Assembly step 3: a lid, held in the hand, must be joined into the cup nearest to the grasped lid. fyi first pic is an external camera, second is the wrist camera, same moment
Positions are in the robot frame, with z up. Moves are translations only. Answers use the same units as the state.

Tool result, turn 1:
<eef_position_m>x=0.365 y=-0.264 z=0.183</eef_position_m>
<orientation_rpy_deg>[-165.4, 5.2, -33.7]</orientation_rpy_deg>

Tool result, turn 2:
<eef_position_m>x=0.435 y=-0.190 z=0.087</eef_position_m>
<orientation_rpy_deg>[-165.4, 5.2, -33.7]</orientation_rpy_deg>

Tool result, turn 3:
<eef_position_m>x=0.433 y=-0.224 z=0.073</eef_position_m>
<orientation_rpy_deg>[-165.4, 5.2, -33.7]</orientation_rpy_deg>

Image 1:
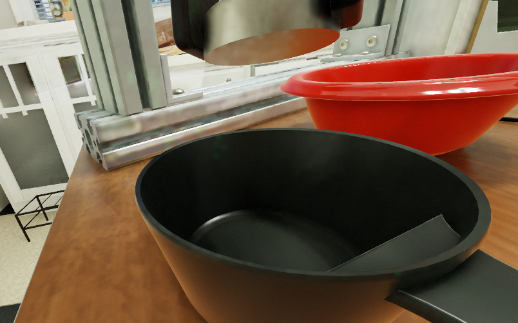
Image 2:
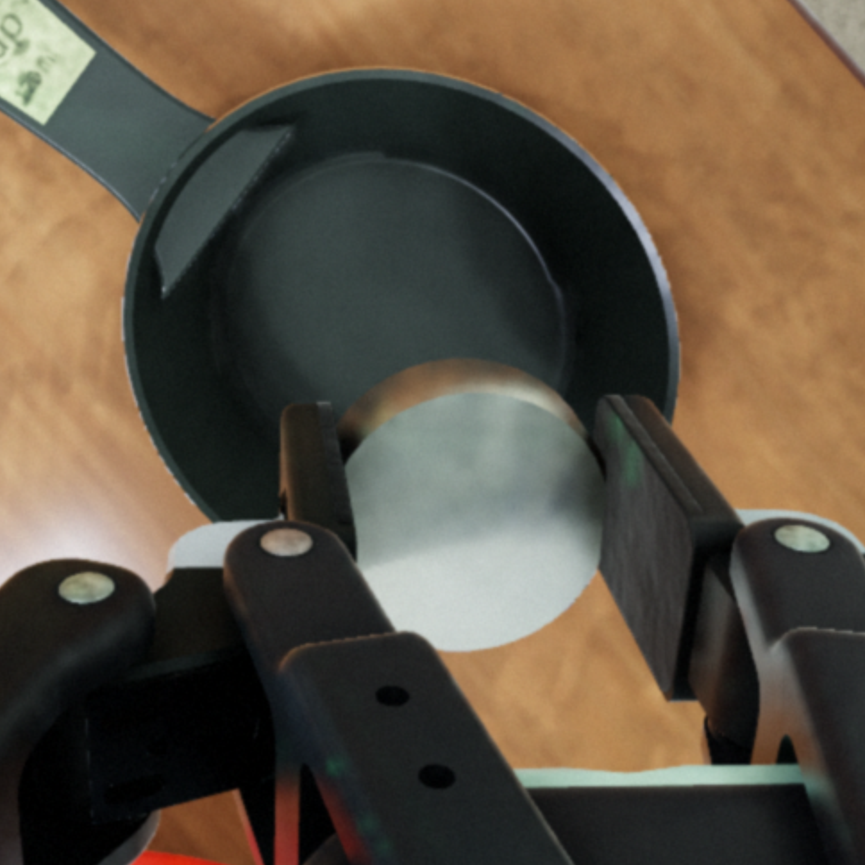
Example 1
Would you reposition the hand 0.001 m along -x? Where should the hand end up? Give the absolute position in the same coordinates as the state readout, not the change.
x=0.432 y=-0.224 z=0.073
